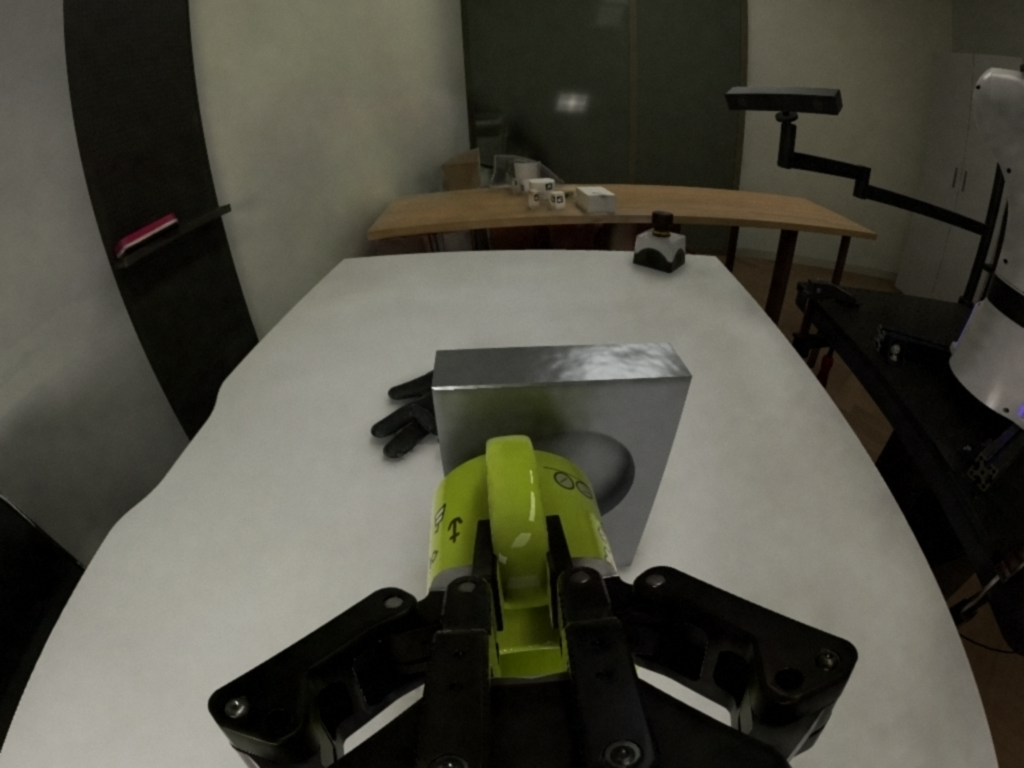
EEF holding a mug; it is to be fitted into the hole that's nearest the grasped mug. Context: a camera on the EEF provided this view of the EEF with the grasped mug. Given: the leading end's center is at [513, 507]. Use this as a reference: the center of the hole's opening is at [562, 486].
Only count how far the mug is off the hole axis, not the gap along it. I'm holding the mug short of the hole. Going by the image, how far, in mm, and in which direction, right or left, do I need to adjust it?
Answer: 27.5 mm, right
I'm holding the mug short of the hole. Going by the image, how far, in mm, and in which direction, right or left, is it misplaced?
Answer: 27.5 mm, left
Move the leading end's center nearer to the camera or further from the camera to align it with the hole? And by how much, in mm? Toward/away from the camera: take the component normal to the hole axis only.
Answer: Further, 10.7 mm
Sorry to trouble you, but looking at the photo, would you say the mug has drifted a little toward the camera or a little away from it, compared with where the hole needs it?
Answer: toward
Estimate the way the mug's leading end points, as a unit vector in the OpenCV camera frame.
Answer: [-0.08, -0.56, 0.83]
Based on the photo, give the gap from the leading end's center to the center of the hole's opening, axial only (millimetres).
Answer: 18.8 mm
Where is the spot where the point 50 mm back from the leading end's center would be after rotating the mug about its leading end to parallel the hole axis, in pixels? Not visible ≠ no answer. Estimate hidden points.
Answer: [521, 592]
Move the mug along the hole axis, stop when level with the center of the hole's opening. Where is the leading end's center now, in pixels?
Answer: [511, 481]
